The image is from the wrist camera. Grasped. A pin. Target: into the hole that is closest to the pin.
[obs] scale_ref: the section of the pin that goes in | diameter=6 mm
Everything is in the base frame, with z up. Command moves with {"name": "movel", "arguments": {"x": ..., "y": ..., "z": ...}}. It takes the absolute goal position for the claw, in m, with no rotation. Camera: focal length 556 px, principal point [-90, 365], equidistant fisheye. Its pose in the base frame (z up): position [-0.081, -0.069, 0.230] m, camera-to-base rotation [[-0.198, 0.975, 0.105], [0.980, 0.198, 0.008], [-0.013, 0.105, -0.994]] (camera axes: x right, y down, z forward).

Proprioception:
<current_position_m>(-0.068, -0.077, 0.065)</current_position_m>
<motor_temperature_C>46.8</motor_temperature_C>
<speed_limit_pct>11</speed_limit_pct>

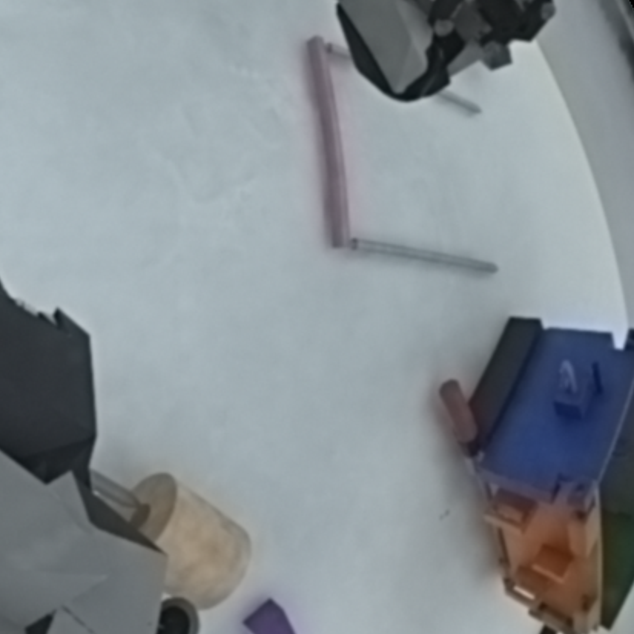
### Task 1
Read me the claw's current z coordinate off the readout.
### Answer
0.065 m
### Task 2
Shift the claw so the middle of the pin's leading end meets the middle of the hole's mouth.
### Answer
{"name": "movel", "arguments": {"x": -0.064, "y": -0.075, "z": 0.063}}
